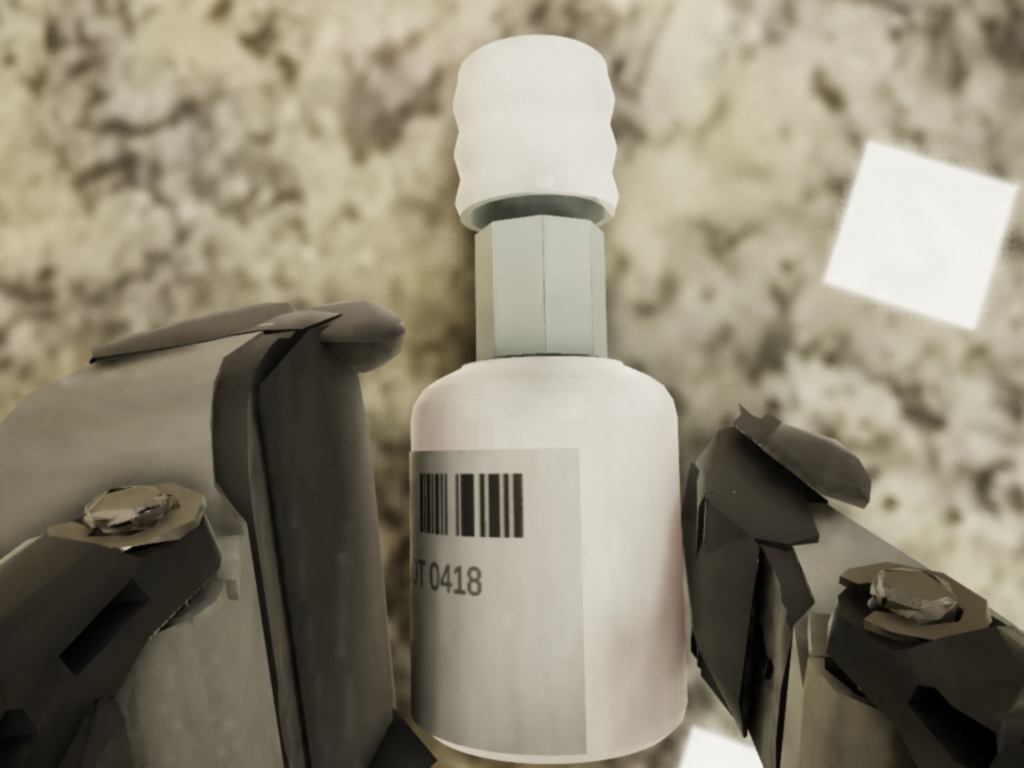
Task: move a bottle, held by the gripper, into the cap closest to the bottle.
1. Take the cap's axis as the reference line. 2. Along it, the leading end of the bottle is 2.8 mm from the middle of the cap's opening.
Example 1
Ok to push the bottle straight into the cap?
No. Move the bottle 1.8 mm away from the camera. Then slide it straight in.
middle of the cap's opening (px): x=537, y=216
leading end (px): x=539, y=234
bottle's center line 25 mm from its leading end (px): x=543, y=433
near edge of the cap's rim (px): x=536, y=194
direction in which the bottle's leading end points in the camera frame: [-0.02, -1.00, 0.09]
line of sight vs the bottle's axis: 74°
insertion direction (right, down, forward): [-0.03, -1.00, 0.09]
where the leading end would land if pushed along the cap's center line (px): x=538, y=212
